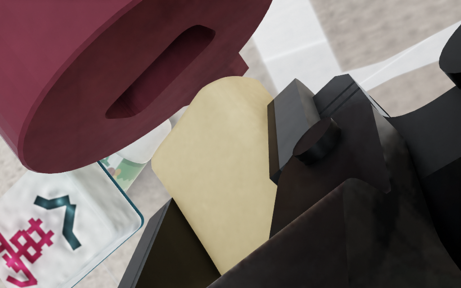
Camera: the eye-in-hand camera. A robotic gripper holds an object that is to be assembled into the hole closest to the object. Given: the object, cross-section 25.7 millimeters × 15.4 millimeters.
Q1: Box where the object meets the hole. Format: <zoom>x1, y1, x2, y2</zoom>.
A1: <zoom>20, 0, 300, 280</zoom>
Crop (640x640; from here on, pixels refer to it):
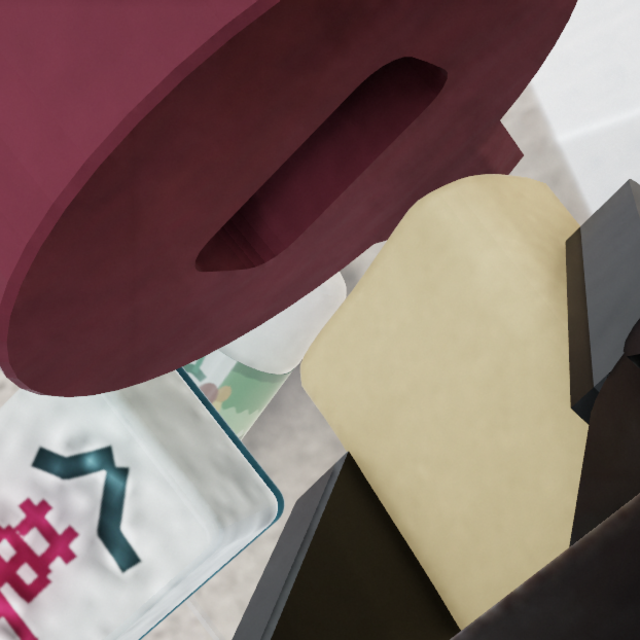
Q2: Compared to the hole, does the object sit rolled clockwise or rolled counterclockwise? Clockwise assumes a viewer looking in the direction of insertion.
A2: Counterclockwise
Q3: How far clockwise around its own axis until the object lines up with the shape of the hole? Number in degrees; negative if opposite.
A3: 16
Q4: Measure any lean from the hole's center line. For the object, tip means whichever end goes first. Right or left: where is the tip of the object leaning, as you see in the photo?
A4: right
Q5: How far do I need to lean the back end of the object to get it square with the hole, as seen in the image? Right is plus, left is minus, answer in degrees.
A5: 4°
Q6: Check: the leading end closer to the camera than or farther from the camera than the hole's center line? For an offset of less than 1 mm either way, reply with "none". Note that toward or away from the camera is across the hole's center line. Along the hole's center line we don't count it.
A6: Closer
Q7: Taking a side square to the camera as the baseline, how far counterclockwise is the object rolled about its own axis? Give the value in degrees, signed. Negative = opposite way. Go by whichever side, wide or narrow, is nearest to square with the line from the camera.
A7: 34
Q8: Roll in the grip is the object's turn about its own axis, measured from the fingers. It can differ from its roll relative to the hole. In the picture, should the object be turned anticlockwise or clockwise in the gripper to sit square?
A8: clockwise
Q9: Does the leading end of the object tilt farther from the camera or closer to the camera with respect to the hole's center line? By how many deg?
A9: Farther, 16°
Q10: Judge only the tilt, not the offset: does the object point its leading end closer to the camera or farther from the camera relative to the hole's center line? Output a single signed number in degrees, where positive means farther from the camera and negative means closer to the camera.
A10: 16
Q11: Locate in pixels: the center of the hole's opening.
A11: (323, 170)
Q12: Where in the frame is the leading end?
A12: (414, 274)
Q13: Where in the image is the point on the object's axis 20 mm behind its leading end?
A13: (547, 459)
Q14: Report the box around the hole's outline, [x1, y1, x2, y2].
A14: [177, 48, 459, 273]
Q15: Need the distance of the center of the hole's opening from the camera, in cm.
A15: 10.7 cm
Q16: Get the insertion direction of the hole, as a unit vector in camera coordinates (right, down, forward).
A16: [-0.64, -0.76, 0.14]
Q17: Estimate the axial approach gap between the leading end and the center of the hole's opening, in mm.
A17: 13 mm
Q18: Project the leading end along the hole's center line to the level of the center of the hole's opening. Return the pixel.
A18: (321, 164)
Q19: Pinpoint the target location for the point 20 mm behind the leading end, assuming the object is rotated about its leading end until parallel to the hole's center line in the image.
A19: (568, 457)
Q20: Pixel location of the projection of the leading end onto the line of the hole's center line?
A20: (415, 279)
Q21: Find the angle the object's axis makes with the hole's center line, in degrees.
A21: 17°
